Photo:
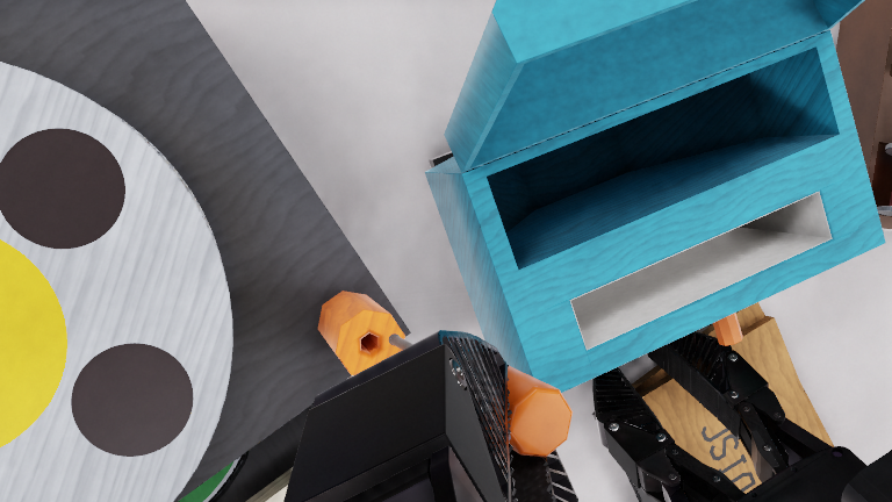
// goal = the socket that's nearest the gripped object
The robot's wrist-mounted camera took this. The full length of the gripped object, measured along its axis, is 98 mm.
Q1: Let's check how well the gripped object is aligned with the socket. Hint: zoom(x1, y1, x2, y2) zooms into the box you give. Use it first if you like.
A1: zoom(300, 260, 430, 390)
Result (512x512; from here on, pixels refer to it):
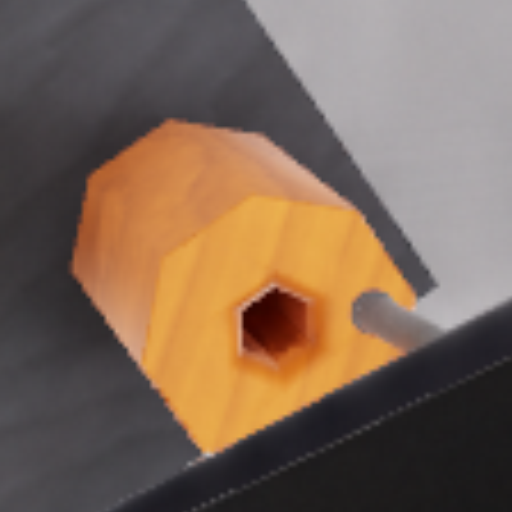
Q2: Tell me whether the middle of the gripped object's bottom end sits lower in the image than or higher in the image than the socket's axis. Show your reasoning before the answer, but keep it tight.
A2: Leading end at [366, 308], socket at [280, 330]
Gap along the axis ≈ 23.7 mm
Pushed straight in, it lands at [305, 254]
Its miss has a component of 75.6 px up in the image
Scale that way ≈ 11.83 px/mm
Offset = 75.6 / 11.83 = 6.4 mm
Final answer: higher
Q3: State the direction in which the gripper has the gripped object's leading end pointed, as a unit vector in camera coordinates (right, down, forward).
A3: [-0.36, -0.08, 0.93]
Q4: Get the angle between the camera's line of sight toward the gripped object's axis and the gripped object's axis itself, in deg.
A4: 20°
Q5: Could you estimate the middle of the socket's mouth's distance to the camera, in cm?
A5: 29.4 cm
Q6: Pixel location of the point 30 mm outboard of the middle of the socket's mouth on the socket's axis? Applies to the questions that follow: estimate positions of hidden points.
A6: [356, 409]
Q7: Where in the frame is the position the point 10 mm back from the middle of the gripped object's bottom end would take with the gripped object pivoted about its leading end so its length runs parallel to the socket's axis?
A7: [394, 334]
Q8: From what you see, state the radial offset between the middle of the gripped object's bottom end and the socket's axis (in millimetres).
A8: 6.7 mm
